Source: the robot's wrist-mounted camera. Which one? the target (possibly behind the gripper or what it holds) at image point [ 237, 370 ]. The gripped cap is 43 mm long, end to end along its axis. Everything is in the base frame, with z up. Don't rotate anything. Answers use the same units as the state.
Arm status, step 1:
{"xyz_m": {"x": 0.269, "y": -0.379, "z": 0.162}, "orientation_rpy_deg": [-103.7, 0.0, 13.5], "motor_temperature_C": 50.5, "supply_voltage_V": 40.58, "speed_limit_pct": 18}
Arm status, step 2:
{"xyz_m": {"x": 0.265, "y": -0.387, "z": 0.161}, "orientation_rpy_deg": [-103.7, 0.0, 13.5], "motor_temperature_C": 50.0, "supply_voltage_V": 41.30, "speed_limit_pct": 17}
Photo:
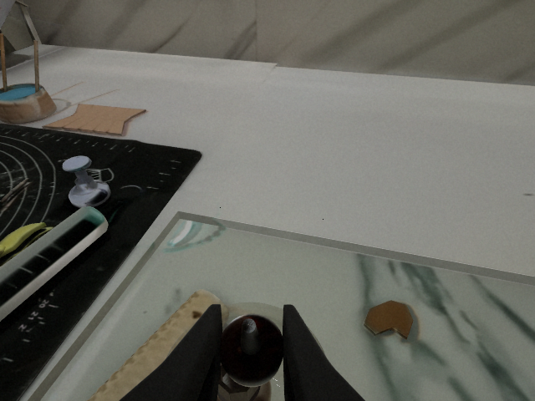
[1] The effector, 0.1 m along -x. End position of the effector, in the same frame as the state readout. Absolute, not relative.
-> {"x": 0.165, "y": -0.387, "z": 0.161}
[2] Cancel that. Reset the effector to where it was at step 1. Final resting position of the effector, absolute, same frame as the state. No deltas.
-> {"x": 0.269, "y": -0.379, "z": 0.162}
